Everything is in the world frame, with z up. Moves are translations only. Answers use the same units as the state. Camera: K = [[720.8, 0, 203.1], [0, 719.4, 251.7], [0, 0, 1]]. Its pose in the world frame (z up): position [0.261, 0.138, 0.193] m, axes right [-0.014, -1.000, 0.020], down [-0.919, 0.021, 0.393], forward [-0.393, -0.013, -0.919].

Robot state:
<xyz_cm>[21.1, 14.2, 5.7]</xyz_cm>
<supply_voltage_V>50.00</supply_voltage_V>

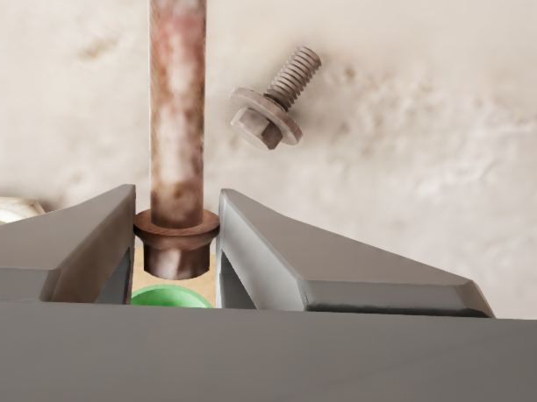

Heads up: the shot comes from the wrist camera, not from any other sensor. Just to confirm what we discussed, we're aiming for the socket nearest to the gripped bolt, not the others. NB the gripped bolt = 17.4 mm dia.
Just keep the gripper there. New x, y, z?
[21.1, 14.2, 5.7]
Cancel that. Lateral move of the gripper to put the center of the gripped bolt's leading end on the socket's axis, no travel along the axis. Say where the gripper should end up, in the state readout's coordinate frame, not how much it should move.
[20.8, 14.5, 6.2]
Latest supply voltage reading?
50.00 V
